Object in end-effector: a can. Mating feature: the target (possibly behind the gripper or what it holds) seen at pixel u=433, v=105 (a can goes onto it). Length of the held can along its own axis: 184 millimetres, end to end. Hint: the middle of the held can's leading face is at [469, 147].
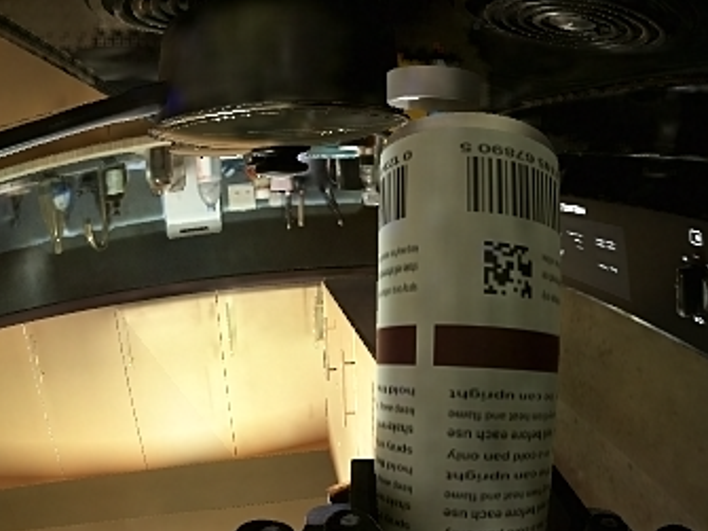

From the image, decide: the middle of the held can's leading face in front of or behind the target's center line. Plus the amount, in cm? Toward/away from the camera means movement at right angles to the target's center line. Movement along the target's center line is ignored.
Can't tell exactly from this view: probably between 0.0 cm and 1.7 cm behind. I'd look again from closer, or from another side.

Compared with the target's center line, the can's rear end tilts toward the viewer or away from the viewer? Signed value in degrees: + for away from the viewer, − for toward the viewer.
-20

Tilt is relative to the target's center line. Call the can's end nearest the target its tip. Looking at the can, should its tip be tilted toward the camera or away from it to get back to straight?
toward

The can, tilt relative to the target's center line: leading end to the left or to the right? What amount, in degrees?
2° left

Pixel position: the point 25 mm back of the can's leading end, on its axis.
[469, 222]

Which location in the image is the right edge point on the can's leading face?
[551, 153]

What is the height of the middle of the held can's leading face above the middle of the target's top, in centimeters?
1.1

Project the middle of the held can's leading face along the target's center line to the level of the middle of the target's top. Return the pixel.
[469, 112]

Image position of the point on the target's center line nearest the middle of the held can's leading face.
[433, 142]
